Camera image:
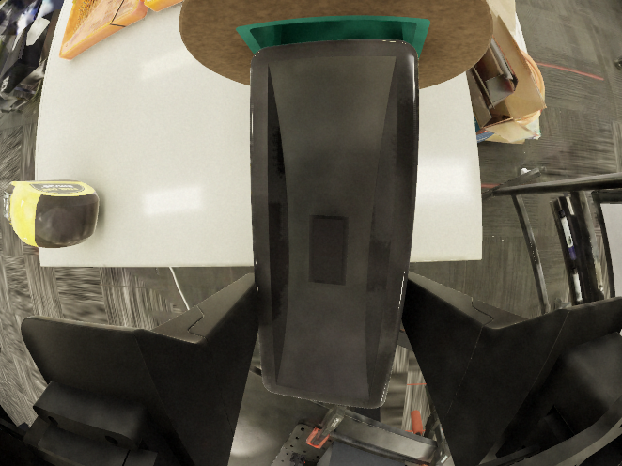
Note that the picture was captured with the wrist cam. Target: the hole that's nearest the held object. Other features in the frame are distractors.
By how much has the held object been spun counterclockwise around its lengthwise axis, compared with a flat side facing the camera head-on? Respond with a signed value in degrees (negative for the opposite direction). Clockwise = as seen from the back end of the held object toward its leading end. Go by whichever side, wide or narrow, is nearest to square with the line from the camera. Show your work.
Across its leading end, its midline runs from (273, 60) to (409, 56)
Square to the camera, that would run from (270, 57) to (408, 59)
So it's rolled about 8° counterclockwise
Answer: 8
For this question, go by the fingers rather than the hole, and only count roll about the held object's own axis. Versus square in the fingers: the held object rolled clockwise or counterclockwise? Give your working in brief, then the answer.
Across its leading end, its midline runs from (273, 60) to (409, 56)
Square in the fingers, that would run from (269, 54) to (405, 62)
So it's rolled about 16° counterclockwise
Answer: Counterclockwise
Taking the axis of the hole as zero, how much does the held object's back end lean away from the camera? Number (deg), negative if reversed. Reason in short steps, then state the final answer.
If it were straight, the held object would be seen about 61° from end-on
It's seen about 70° from end-on
Its back end leans 70 - 61 = 9° away from the camera, so its leading end points towards the camera
Answer: 9
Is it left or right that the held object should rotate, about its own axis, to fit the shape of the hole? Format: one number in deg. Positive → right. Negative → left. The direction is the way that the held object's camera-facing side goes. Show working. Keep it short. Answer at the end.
Across its leading end, its midline runs from (273, 60) to (409, 56)
Matched to the hole, that would run from (271, 58) to (409, 58)
So it's rolled about 5° left
Answer: 5
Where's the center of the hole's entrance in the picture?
(336, 46)
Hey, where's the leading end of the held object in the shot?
(339, 55)
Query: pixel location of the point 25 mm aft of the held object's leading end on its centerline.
(339, 128)
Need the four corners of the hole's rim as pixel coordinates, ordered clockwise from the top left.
(247, 28), (420, 22), (405, 68), (275, 70)
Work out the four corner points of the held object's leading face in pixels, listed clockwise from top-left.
(255, 46), (413, 38), (406, 69), (286, 71)
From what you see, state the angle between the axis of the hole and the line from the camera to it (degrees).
59
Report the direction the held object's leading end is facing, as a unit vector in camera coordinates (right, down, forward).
[0.00, -0.95, -0.30]
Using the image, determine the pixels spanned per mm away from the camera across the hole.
1.5
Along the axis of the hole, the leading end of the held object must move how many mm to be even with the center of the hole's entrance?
3.8 mm
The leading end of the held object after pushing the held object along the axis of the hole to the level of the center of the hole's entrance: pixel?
(339, 45)
